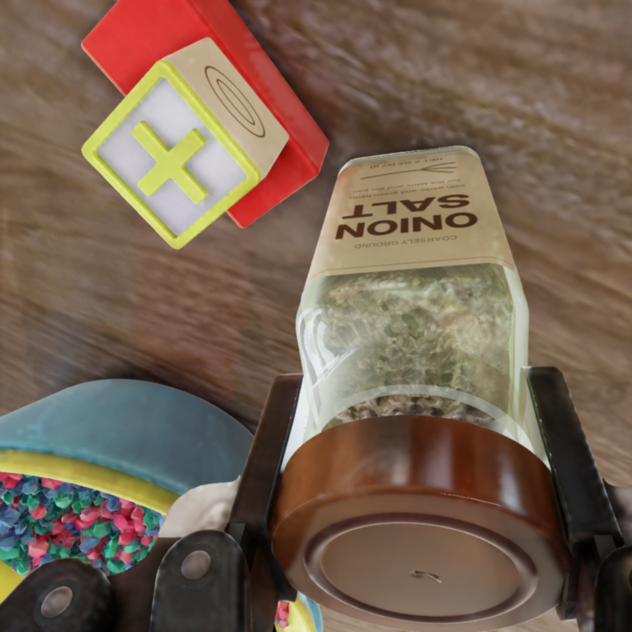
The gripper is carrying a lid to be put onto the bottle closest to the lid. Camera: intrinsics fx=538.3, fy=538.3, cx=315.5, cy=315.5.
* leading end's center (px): [415, 501]
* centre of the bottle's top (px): [414, 470]
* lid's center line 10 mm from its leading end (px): [416, 560]
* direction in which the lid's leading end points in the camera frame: [0.13, -0.64, 0.76]
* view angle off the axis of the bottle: 50°
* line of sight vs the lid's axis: 58°
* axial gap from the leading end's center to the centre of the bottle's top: 3 mm
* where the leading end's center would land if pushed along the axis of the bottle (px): [415, 487]
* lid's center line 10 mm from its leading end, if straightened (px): [416, 557]

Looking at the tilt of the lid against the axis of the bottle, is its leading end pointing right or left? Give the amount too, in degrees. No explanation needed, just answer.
0°

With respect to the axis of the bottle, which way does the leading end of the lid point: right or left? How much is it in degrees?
0°

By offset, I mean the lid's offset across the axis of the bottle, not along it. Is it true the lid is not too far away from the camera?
No

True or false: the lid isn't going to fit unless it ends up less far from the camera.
True

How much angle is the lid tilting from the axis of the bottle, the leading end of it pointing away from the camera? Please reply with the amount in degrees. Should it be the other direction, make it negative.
-5

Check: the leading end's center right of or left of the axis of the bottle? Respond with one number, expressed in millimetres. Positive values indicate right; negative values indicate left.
0

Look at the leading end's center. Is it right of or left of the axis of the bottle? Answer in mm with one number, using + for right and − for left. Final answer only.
0
